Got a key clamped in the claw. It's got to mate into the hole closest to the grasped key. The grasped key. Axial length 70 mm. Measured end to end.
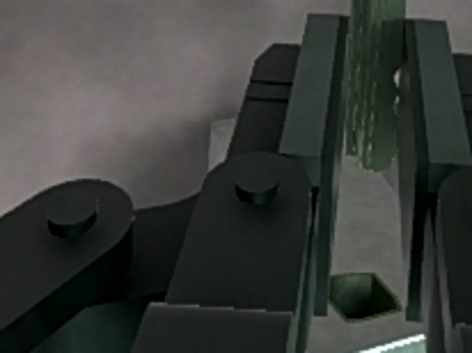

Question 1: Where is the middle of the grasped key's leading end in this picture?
(366, 162)

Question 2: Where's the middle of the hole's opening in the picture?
(358, 294)

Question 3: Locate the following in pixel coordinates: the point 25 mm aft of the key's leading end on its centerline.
(375, 18)

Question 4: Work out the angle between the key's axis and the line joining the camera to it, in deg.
57°

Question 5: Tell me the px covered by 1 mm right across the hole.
6.2

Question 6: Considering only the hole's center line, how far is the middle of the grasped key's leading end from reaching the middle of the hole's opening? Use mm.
20 mm

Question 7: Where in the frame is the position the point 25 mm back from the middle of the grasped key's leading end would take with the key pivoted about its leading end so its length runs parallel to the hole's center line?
(379, 19)

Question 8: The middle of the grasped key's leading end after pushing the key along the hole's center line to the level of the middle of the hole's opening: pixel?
(356, 272)

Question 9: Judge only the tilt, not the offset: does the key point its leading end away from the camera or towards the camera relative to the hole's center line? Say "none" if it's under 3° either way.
none

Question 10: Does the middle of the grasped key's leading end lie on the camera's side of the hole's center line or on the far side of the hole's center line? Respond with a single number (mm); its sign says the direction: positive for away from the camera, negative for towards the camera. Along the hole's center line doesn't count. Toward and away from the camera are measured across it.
5

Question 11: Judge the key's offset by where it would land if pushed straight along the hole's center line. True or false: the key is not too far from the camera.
False

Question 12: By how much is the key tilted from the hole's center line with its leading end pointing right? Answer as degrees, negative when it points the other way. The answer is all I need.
1
